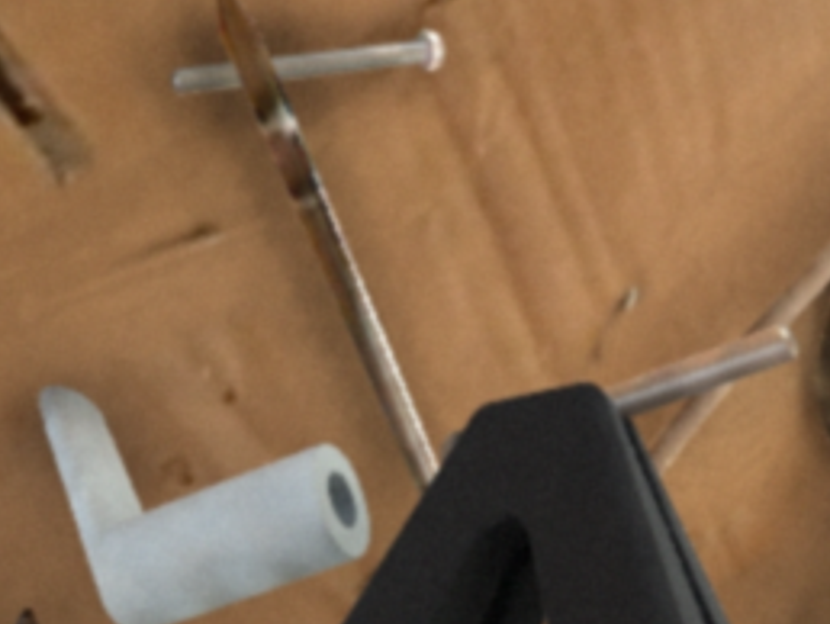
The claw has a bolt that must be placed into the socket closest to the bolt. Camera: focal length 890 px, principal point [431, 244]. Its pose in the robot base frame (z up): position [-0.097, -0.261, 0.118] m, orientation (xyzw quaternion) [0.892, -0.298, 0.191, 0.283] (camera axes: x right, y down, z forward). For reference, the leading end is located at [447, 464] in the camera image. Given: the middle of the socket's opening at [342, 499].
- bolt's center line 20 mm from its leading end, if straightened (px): [622, 399]
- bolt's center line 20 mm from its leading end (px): [614, 403]

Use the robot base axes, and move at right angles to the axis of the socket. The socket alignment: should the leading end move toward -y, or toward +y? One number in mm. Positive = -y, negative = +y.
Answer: 0

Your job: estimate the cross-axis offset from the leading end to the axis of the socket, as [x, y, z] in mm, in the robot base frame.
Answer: [0.2, 0.2, -0.3]
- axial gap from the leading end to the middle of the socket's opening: 13 mm
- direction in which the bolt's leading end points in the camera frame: [-0.81, 0.41, 0.42]

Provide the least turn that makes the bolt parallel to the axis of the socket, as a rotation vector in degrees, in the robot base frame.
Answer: [5, 8, -9]

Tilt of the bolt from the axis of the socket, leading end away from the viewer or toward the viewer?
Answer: away

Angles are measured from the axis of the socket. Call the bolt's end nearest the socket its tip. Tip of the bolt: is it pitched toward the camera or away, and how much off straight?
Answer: Away, 13°
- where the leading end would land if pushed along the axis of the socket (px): [343, 503]

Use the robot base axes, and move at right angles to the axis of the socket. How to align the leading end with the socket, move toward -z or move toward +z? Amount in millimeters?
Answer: 0 mm

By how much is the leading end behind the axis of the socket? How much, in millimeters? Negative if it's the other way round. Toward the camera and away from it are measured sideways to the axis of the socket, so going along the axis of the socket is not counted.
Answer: 0

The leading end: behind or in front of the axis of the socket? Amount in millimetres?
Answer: 0 mm

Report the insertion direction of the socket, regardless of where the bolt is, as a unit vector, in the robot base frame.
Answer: [-0.89, 0.00, -0.46]
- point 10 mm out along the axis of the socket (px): [423, 469]
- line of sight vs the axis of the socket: 67 degrees
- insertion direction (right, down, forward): [-0.90, 0.39, 0.20]
